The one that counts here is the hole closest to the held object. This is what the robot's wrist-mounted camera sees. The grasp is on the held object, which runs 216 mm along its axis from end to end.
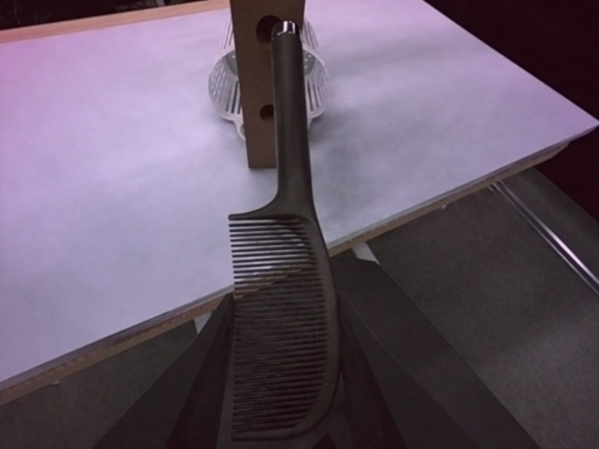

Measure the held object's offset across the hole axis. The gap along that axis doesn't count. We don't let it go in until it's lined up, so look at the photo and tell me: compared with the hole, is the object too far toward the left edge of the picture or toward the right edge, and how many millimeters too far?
Toward the right edge, 9 mm

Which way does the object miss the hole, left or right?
right

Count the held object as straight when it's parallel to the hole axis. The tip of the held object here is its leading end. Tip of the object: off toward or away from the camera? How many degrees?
Toward, 16°

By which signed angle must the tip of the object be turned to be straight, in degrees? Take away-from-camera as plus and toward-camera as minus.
+16°

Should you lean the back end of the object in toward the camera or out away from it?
toward

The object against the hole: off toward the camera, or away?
toward the camera

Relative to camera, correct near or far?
Far

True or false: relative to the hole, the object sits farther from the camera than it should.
False
